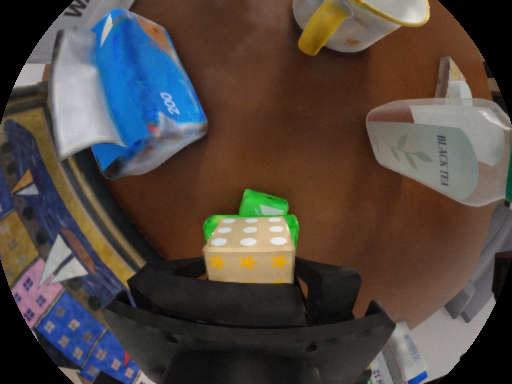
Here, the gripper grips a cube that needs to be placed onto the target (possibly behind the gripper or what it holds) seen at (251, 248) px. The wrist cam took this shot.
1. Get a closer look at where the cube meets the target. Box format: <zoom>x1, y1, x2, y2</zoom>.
<zoom>150, 140, 350, 340</zoom>
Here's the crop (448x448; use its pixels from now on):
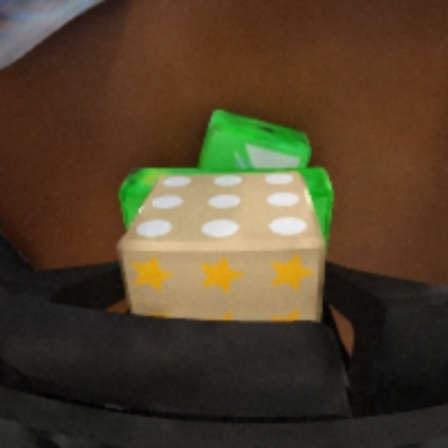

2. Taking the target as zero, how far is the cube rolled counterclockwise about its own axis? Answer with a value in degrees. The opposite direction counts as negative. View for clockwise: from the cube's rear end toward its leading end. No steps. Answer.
2

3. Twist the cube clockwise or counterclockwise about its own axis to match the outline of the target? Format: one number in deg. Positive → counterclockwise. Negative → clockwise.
-2

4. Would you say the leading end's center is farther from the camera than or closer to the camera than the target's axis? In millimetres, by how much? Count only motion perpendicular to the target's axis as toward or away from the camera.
closer, 8 mm

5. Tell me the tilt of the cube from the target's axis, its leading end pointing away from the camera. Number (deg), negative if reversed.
8

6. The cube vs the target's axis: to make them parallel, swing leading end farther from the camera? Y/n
no

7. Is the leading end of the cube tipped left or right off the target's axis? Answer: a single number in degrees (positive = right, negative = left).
1

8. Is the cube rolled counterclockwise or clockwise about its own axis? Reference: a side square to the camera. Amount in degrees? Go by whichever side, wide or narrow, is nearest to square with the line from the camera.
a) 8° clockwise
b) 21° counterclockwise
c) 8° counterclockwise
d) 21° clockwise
c

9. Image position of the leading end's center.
(232, 236)

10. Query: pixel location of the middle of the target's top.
(226, 243)

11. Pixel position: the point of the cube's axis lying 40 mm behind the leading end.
(226, 298)

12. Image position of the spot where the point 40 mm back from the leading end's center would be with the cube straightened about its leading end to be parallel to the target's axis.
(228, 311)

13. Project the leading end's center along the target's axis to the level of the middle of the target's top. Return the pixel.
(233, 228)

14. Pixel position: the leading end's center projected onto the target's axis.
(225, 251)
